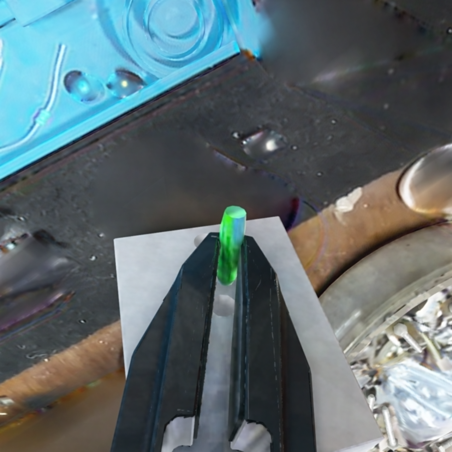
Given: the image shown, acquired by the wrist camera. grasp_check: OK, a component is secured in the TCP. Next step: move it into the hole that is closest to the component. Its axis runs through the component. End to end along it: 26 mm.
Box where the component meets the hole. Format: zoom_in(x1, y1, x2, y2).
zoom_in(110, 200, 310, 400)
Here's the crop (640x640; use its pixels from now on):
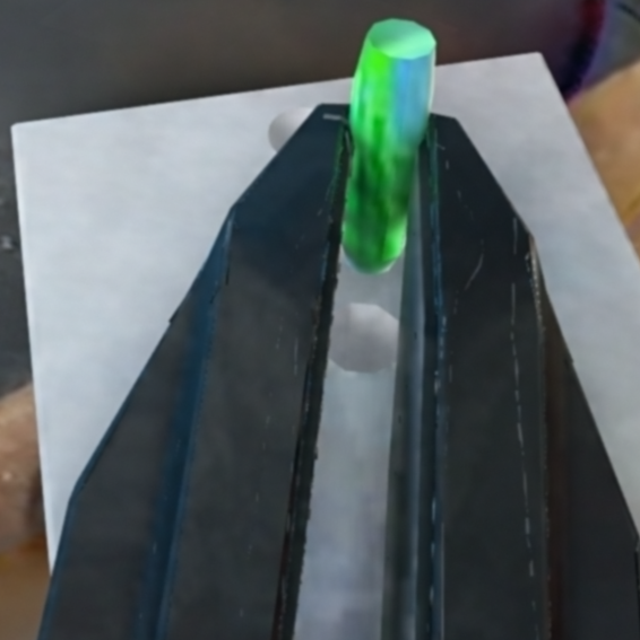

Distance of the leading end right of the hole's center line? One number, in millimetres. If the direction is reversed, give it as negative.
-0.5

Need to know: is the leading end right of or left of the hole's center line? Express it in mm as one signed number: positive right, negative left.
-0.5

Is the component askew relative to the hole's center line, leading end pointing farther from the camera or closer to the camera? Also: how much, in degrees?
Closer, 10 deg

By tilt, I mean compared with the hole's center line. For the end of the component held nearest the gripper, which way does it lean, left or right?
right

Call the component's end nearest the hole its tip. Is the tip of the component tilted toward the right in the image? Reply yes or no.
no

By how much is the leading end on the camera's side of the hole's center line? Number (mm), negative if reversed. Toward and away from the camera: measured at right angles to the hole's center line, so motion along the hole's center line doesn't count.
+4.9

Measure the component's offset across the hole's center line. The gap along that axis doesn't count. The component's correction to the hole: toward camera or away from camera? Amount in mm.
Away from camera, 4.9 mm.
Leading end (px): [368, 256]
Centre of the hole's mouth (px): [362, 337]
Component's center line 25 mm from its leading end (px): [404, 52]
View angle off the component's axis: 45 deg
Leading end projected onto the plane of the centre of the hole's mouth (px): [352, 375]
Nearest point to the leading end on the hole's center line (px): [379, 217]
